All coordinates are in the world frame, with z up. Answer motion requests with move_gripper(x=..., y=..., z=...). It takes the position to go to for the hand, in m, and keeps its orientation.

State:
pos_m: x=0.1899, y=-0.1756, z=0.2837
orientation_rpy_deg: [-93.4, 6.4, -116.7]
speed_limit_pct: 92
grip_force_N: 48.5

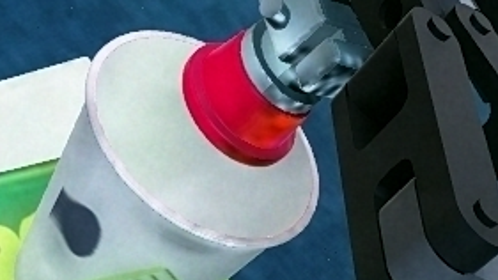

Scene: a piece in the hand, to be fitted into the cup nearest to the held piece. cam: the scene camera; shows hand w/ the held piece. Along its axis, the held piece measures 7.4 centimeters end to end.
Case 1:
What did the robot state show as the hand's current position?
x=0.1899, y=-0.1756, z=0.2837
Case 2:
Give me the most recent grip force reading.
48.5 N
